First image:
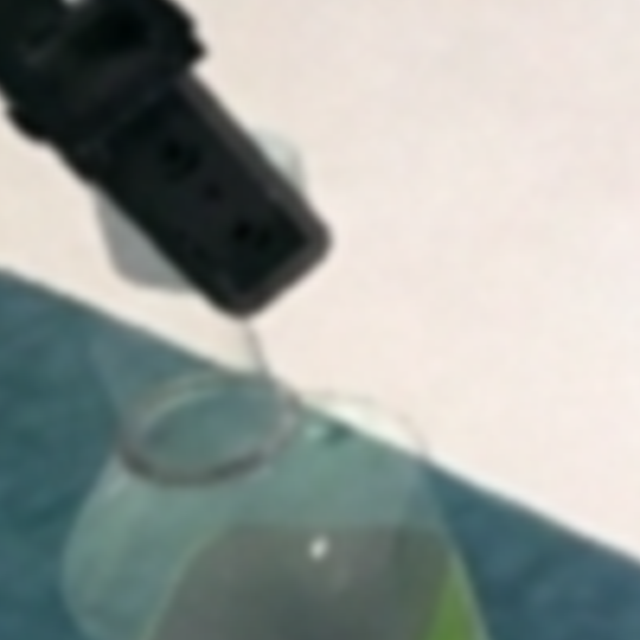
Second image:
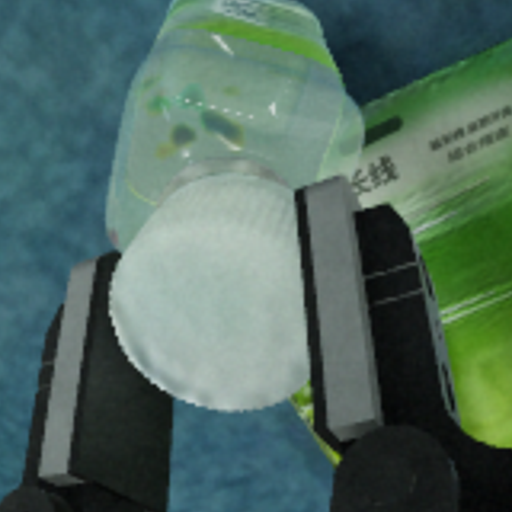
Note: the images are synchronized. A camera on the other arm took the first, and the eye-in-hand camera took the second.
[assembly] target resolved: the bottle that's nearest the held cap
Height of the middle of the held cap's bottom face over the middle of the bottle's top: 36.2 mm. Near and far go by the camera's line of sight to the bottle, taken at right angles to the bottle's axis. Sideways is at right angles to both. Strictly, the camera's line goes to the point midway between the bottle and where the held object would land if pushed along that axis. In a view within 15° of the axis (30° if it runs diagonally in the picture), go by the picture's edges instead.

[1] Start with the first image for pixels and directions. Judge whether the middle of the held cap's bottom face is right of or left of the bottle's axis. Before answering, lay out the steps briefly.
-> Leading end at (217, 254), bottle at (208, 422)
Gap along the axis ≈ 36.2 mm
Pushed straight on, it lands at (285, 419)
Its miss has a component of 72.4 px right
Scale that way ≈ 5.92 px/mm
Offset = 72.4 / 5.92 = 12.2 mm
So: right

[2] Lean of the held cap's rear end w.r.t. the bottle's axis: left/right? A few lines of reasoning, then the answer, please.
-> Leading end at (217, 254)
10 mm back along its center line: (203, 197)
If it were straight, that would be at (196, 203)
The difference has a component of 9.0 px right
At about 6.5 px/mm, that's 9.0 / 6.5 = 1.4 mm
Its rear end leans asin(1.4 / 10) = 8° that way, so its leading end points left
So: right

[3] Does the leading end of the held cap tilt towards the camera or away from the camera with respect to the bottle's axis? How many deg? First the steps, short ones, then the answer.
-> If it were straight, the held cap would be seen about 58° from end-on
It's seen about 68° from end-on
Its rear end leans 68 - 58 = 10° away from the camera, so its leading end points towards the camera
So: towards, 10 deg
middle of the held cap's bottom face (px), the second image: (239, 267)
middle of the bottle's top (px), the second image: (227, 225)
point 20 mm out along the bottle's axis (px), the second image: (225, 278)
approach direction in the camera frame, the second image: [0.04, -0.59, 0.81]
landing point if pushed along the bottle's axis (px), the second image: (240, 170)

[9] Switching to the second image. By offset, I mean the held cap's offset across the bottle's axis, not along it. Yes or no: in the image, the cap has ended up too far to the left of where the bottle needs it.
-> No

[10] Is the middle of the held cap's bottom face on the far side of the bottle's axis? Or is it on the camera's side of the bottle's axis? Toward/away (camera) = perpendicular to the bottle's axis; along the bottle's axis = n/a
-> camera's side

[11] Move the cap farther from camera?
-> Yes

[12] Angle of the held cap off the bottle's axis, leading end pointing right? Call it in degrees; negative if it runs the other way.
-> +11

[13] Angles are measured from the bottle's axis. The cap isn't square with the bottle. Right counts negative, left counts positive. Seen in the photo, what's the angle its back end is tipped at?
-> 11°
